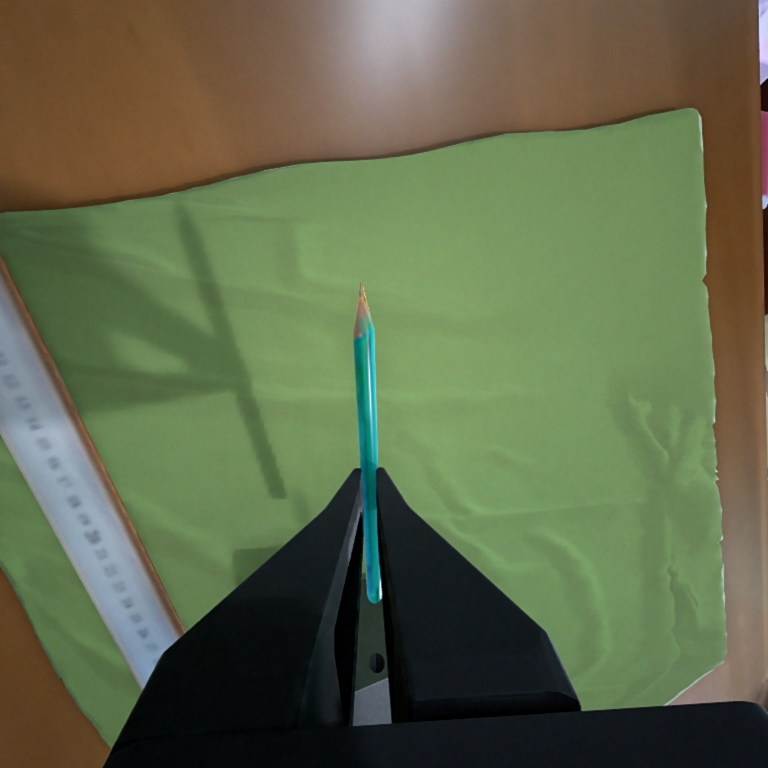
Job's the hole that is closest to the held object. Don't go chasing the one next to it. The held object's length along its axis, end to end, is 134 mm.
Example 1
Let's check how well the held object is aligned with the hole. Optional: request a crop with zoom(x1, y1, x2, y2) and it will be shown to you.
zoom(300, 530, 490, 720)
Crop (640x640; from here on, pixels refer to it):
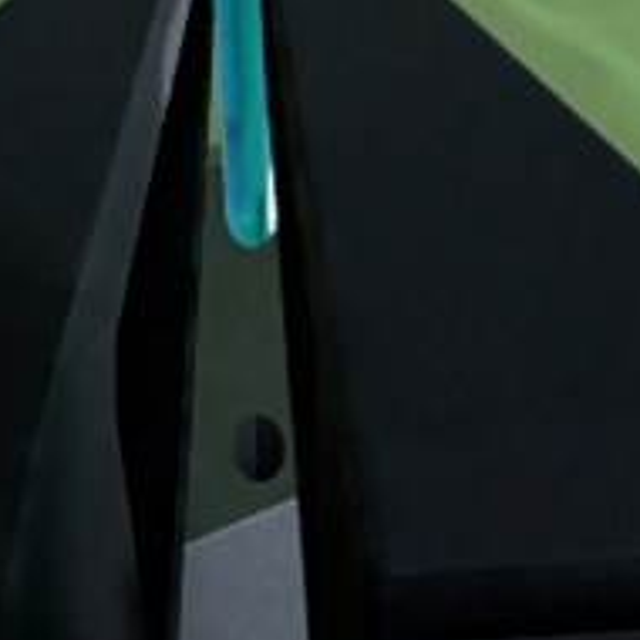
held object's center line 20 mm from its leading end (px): (246, 115)
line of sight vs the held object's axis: 33°

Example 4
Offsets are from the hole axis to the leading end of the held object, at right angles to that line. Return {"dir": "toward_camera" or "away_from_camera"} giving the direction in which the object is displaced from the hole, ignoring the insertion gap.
{"dir": "away_from_camera"}

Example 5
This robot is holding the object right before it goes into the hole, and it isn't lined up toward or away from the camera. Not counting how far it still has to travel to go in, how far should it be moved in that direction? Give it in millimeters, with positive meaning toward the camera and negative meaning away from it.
+2 mm

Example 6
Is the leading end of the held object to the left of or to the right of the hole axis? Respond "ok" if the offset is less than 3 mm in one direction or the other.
ok
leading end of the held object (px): (250, 222)

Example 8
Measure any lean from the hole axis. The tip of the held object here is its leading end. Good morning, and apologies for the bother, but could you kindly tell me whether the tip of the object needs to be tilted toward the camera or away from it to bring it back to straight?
Toward

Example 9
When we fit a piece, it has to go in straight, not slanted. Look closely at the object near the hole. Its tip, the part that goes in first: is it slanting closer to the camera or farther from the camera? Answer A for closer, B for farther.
B

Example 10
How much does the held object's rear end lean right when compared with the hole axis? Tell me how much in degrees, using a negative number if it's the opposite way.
-1
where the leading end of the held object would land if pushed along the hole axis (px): (256, 433)
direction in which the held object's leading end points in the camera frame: [0.02, 0.93, 0.36]
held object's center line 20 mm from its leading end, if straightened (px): (247, 85)
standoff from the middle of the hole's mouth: 3.3 cm
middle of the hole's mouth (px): (258, 447)
